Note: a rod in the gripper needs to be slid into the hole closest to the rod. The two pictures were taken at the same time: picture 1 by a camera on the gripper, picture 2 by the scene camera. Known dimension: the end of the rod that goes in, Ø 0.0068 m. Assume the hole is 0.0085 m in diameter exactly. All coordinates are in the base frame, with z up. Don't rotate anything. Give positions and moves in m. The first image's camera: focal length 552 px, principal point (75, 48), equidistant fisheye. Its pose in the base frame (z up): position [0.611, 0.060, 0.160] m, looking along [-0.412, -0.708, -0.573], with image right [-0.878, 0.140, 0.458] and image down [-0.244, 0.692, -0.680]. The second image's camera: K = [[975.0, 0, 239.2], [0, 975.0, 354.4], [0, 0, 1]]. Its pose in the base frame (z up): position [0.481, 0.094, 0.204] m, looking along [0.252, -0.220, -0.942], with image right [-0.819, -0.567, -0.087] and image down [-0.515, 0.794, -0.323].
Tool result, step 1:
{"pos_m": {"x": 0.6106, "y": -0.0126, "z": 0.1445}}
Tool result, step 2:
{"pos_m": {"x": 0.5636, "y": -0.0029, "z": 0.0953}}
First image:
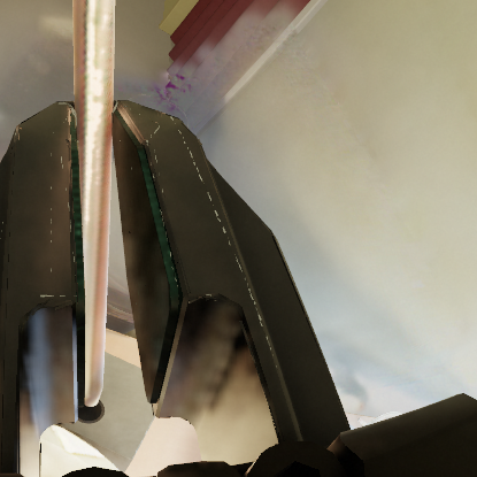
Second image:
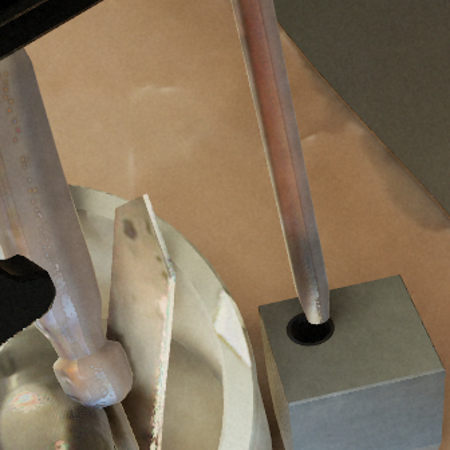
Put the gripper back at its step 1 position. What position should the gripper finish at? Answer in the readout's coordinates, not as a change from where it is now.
{"x": 0.6106, "y": -0.0126, "z": 0.1445}

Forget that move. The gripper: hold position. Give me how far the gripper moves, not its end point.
{"x": 0.0000, "y": 0.0000, "z": 0.0000}

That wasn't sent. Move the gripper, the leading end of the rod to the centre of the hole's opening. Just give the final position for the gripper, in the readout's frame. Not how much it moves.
{"x": 0.5640, "y": -0.0004, "z": 0.0935}
